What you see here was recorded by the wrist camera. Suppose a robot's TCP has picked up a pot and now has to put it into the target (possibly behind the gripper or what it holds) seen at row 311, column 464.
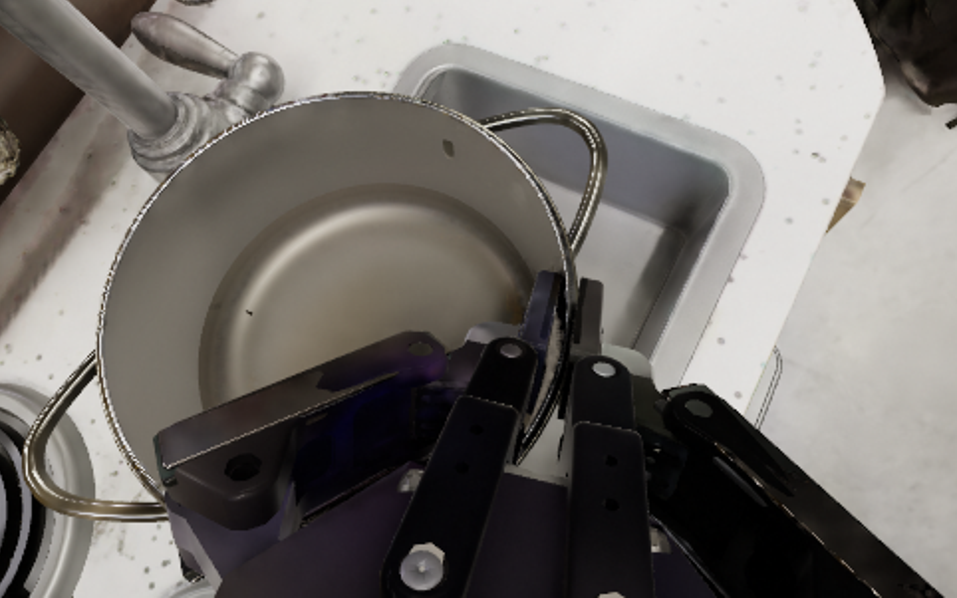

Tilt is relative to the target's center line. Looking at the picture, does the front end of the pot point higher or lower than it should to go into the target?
lower
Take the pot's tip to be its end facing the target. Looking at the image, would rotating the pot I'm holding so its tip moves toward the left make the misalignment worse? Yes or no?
Yes
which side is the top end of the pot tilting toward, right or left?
right
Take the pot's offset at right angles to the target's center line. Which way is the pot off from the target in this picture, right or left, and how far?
Left, 21.8 mm
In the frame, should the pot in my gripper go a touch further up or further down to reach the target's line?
up
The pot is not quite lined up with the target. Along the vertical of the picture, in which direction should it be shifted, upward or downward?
Upward
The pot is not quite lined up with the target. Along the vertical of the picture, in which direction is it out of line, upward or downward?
Downward
